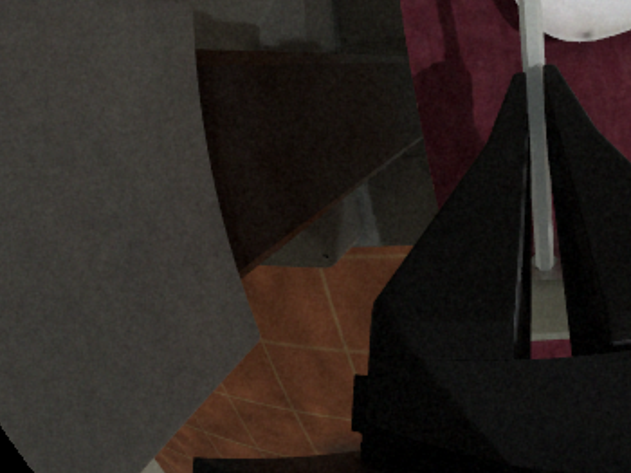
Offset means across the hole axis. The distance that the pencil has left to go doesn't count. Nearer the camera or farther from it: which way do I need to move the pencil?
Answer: Farther from it.
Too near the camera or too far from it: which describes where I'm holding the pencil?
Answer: Too near the camera.
